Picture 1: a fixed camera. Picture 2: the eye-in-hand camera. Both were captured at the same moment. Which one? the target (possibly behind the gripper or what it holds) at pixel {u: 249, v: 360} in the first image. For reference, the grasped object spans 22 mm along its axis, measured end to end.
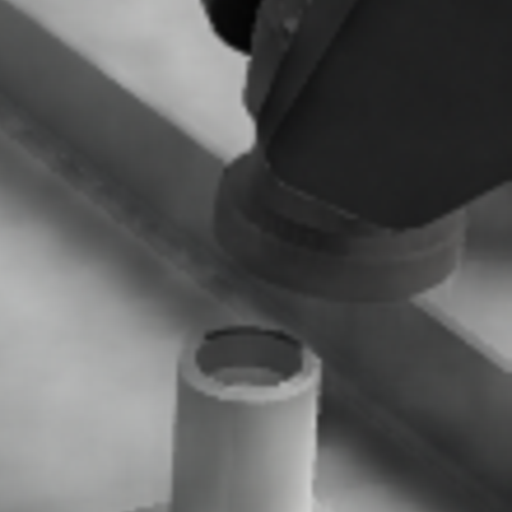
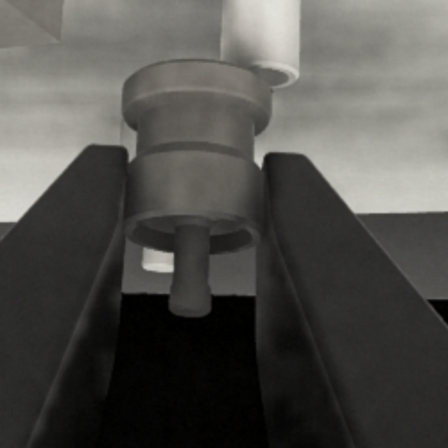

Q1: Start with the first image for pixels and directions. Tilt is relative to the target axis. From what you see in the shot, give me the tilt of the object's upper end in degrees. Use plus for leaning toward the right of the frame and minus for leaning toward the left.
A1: 6°

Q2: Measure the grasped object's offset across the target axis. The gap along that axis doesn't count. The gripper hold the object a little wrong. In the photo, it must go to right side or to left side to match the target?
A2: Left side

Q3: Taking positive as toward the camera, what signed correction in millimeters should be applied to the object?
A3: +8 mm

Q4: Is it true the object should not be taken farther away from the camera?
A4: Yes

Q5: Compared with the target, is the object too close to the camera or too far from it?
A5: Too far
